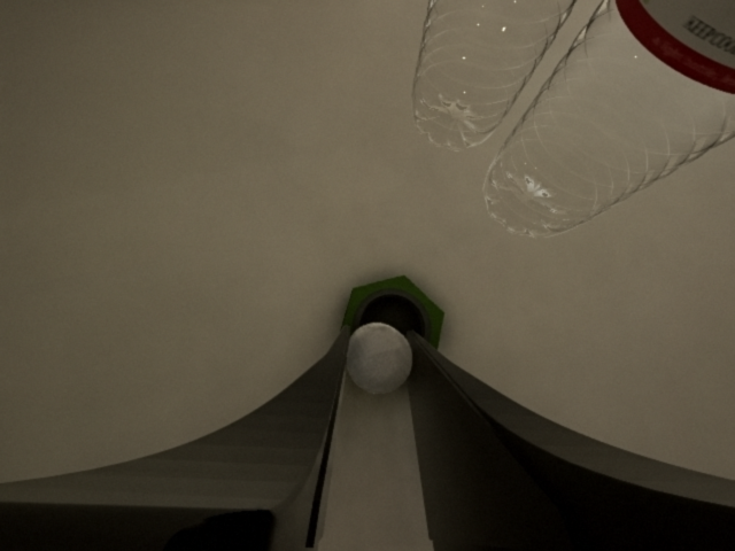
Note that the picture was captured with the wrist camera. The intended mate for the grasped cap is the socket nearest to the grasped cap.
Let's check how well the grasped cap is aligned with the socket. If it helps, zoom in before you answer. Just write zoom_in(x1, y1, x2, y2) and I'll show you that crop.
zoom_in(280, 210, 530, 460)
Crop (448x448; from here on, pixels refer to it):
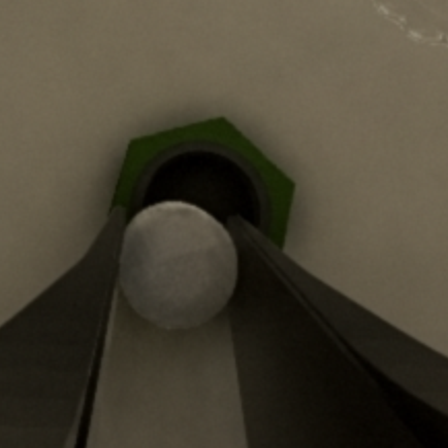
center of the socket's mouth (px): (200, 209)
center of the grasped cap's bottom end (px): (173, 256)
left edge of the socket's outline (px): (141, 208)
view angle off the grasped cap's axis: 13°
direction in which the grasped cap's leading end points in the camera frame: [-0.07, 0.09, 0.99]
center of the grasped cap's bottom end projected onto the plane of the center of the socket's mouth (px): (171, 256)
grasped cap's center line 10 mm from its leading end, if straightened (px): (175, 256)
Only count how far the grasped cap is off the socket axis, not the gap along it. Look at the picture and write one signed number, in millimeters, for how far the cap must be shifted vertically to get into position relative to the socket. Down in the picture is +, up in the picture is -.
-13.1 mm
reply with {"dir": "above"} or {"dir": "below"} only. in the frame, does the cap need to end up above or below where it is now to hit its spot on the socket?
{"dir": "above"}
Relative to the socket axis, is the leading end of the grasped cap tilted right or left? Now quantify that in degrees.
left, 3°
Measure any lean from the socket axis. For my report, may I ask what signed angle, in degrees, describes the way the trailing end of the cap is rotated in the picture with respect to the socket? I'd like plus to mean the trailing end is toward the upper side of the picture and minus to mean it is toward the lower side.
-11°
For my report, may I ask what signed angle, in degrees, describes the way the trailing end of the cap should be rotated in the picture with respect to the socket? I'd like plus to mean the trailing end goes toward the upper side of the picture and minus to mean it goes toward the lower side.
+11°
